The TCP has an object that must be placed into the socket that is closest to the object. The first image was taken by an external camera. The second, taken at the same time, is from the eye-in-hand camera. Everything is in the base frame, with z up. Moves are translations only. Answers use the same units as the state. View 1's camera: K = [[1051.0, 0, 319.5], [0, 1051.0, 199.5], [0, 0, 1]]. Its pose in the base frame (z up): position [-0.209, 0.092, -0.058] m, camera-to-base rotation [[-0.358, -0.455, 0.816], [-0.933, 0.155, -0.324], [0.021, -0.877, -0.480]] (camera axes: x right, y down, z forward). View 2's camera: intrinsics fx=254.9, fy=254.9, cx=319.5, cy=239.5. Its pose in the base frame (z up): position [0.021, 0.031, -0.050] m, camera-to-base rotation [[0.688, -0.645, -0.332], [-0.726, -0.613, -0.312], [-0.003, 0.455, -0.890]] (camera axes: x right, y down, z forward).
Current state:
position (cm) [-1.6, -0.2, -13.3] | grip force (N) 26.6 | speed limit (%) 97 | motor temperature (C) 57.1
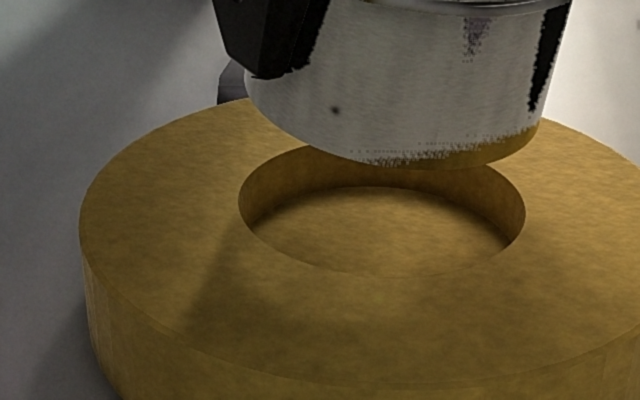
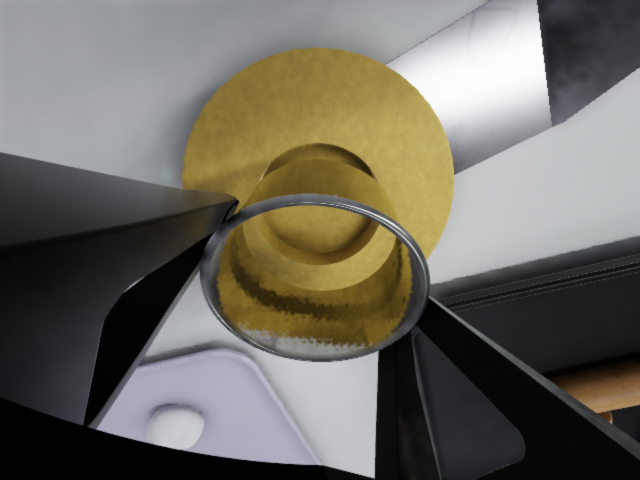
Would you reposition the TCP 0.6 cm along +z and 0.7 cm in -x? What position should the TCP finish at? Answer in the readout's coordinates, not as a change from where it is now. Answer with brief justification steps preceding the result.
Now at [-1.6, -0.2, -13.3]
Move by [-0.7, 0.0, 0.6]
x: -1.6 - 0.7 = -2.3
y: -0.2 + 0.0 = -0.2
z: -13.3 + 0.6 = -12.7
Answer: [-2.3, -0.2, -12.7]

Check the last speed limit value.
97%

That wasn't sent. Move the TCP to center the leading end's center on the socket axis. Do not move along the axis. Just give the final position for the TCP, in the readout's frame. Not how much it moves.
[-1.6, -0.1, -13.3]
